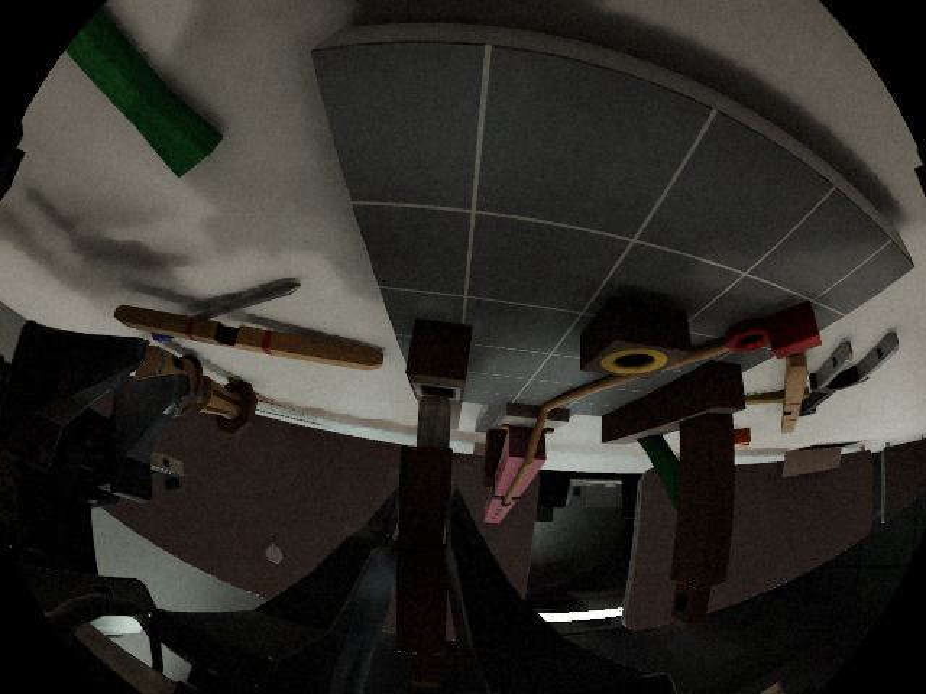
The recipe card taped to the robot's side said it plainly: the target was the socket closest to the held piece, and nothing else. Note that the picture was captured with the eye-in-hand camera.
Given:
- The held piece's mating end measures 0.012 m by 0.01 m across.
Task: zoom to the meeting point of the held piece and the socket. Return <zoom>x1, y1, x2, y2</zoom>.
<zoom>320, 340, 510, 530</zoom>
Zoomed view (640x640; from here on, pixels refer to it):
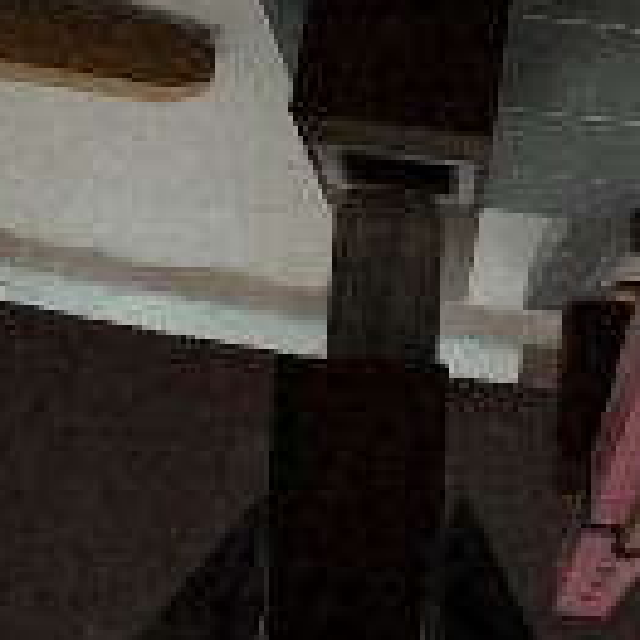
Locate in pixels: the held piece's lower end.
[392, 197]
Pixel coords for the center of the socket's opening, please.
[397, 176]
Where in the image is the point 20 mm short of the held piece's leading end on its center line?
[382, 404]
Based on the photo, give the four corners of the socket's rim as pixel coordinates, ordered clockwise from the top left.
[336, 151], [453, 167], [452, 198], [346, 183]
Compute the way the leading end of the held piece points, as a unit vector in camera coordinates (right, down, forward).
[0.04, -0.95, 0.32]
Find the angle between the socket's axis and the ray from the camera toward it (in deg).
76
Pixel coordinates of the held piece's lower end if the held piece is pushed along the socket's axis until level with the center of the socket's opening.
[397, 164]
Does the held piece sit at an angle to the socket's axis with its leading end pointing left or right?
Left
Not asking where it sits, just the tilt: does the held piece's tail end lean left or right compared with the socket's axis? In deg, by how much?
5 degrees right
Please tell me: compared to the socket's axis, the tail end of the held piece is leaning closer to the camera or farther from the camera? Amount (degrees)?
3 degrees farther
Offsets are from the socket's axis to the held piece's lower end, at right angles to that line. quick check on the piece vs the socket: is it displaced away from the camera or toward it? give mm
toward the camera, 5 mm
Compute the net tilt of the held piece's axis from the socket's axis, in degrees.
6
